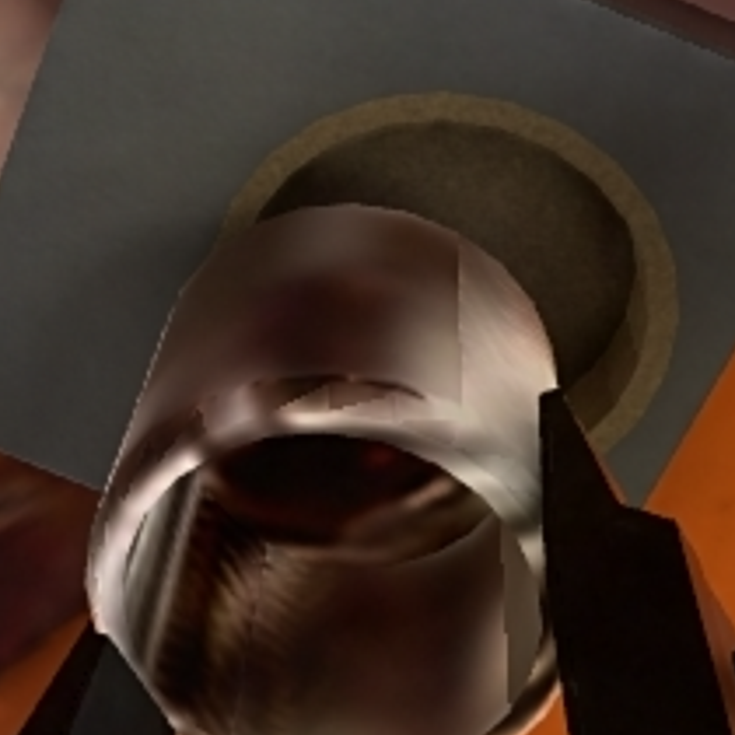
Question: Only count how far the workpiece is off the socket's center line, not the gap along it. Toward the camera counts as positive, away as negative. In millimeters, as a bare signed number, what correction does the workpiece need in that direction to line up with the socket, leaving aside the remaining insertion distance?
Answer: 10
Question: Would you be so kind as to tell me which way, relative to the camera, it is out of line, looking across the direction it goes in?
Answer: Away from the camera
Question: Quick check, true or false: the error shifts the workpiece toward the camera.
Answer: False
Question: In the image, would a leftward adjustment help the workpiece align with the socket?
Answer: No
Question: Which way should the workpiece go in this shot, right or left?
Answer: It should go right.
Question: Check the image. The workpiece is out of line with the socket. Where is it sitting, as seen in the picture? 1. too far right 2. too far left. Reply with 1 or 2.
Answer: 2
